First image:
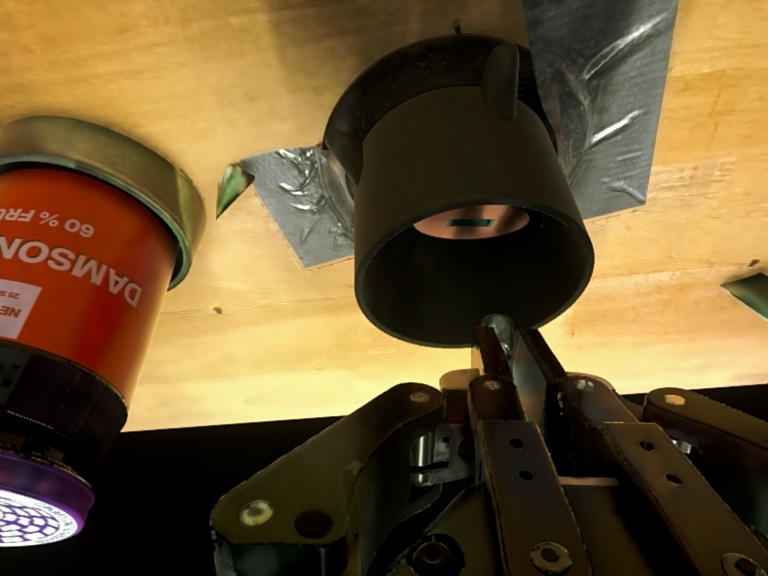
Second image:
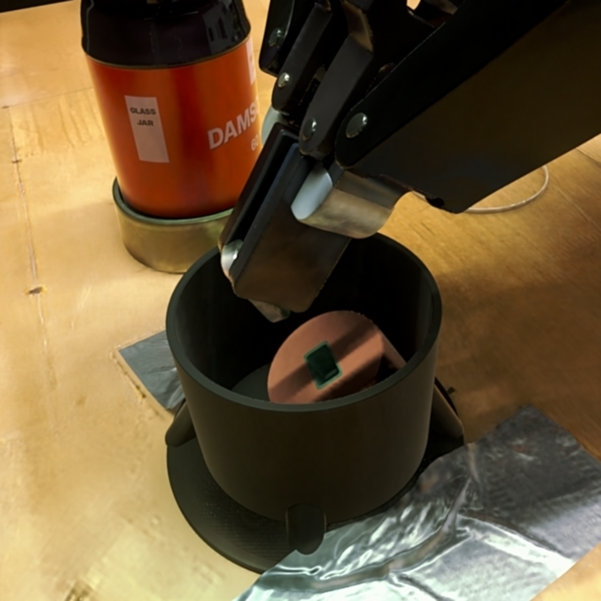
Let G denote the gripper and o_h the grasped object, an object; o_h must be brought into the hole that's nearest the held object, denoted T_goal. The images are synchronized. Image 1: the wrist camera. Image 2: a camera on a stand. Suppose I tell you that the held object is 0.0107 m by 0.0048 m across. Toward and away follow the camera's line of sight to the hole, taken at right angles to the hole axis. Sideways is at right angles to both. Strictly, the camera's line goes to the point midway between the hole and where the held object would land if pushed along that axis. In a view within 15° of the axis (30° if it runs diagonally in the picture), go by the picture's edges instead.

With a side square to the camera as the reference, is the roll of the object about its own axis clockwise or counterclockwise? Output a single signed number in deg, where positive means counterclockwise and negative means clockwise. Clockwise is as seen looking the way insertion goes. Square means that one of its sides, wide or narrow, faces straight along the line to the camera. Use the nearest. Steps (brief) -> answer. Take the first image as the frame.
Across its leading end, its midline runs from (485, 313) to (508, 315)
Square to the camera, that would run from (483, 315) to (510, 314)
So it's rolled about 34° clockwise
So: -34

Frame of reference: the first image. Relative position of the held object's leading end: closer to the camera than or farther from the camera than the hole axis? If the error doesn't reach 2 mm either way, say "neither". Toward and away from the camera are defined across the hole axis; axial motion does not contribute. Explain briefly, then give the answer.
The first image: leading end at (497, 314), hole at (470, 222)
The second image: leading end at (283, 310), hole at (322, 364)
Let g be the gap along the axis, d the offset away from the first image's camera, and s the offset to the right in the first image
s ≈ 8.3 mm
In the first image it looks 31.5 mm out along the axis: 0.95 g + 0.31 d - 0.01 s = 31.5
In the second image it looks 2.7 mm across the axis (right is positive): -1.0 d - 0.06 s = 2.7
Solving: g = 34.3 mm, d = -3.2 mm
So: Closer

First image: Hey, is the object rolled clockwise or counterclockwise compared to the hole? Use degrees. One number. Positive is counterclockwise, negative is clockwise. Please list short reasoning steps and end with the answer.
Across its leading end, its midline runs from (485, 313) to (508, 315)
Matched to the hole, that would run from (483, 314) to (510, 315)
So it's rolled about 22° clockwise
So: -22

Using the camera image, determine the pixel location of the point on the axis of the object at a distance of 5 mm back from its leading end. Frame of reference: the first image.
(497, 329)

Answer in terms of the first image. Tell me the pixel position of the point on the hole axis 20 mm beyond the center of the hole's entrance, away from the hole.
(471, 276)

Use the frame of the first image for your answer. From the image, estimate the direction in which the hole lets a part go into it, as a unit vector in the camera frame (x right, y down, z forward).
[0.01, -0.98, 0.19]

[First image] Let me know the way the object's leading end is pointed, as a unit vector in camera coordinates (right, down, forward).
[0.02, -0.98, 0.20]

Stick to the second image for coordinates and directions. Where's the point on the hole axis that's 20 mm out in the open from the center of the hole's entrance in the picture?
(289, 330)

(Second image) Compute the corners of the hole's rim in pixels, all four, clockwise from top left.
(305, 356), (325, 343), (340, 372), (318, 387)

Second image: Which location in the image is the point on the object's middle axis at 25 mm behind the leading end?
(230, 252)

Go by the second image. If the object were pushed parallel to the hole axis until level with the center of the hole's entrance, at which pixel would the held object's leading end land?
(342, 372)

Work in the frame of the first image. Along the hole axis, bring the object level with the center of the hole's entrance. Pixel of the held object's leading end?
(493, 218)

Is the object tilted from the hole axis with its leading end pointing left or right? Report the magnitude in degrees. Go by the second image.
0 degrees
